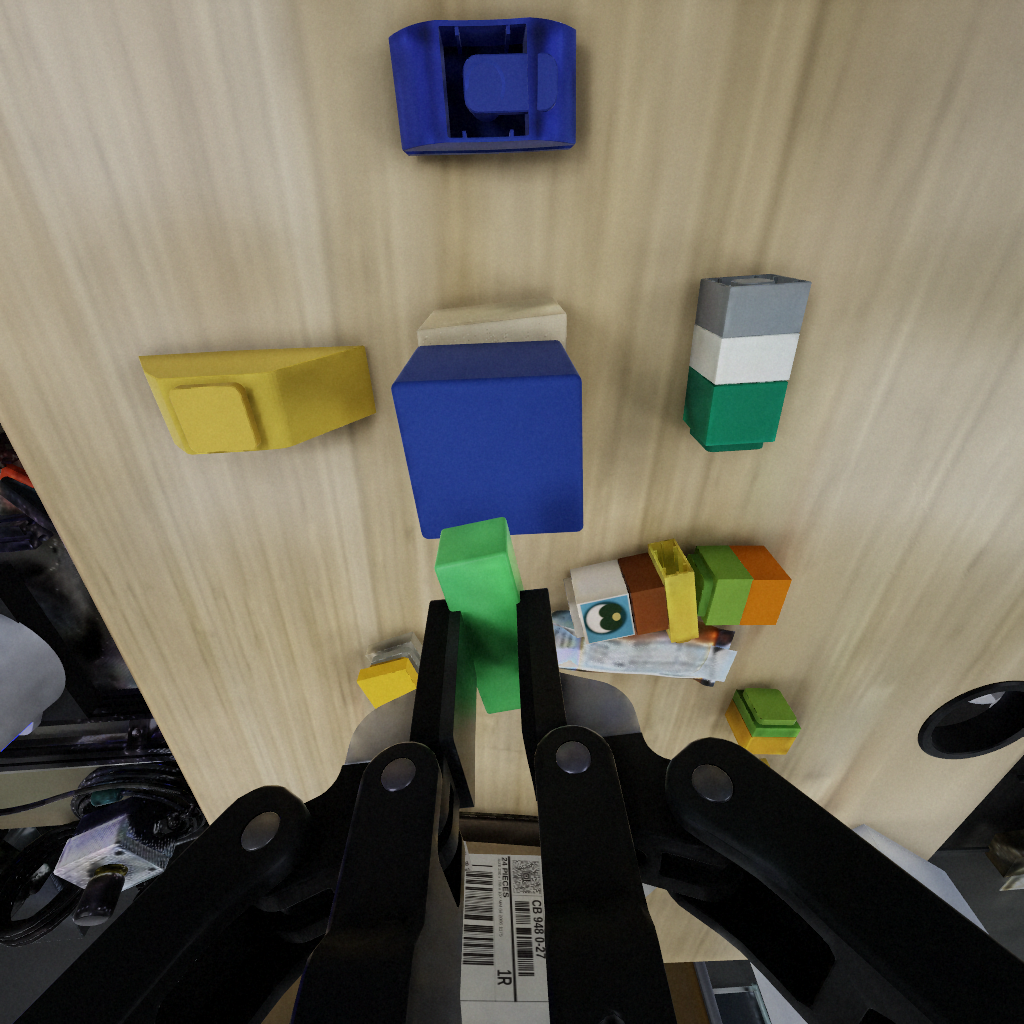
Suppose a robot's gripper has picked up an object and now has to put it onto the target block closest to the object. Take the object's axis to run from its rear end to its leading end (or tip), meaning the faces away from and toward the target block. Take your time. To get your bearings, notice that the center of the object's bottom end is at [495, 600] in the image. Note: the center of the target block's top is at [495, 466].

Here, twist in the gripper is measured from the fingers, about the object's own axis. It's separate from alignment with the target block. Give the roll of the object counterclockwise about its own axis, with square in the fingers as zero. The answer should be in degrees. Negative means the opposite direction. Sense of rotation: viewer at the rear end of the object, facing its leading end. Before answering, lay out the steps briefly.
Across its leading end, its midline runs from [465, 606] to [526, 594]
Square in the fingers, that would run from [465, 604] to [526, 597]
So it's rolled about 5° counterclockwise
Final answer: 5
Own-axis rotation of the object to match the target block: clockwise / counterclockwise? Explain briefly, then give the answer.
Across its leading end, its midline runs from [465, 606] to [526, 594]
Matched to the target block, that would run from [465, 603] to [526, 597]
So it's rolled about 7° counterclockwise
Final answer: clockwise
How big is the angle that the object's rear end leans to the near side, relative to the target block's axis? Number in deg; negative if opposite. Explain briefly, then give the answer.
If it were straight, the object would be seen about 41° from end-on
It's seen about 40° from end-on
Its rear end leans 41 - 40 = 1° to the near side, so its leading end points to the far side
Final answer: 1
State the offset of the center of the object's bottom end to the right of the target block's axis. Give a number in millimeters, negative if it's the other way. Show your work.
Leading end at [495, 600], target block at [495, 466]
Gap along the axis ≈ 34.4 mm
Pushed straight on, it lands at [494, 528]
Its miss has a component of 2.2 px left
Scale that way ≈ 3.28 px/mm
Offset = 2.2 / 3.28 = 0.7 mm
Final answer: -0.7
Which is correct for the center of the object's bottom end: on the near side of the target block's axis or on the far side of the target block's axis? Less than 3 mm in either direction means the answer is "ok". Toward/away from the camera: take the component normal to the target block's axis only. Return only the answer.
far side
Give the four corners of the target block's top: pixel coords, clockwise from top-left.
[389, 386], [582, 367], [584, 533], [423, 548]
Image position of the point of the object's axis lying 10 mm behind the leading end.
[496, 628]
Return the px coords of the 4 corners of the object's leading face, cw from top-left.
[439, 528], [505, 514], [542, 661], [488, 670]
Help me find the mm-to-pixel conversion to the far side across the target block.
3.1
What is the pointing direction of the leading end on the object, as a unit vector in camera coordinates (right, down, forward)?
[-0.04, -0.51, 0.86]
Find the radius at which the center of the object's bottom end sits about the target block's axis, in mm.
21.6
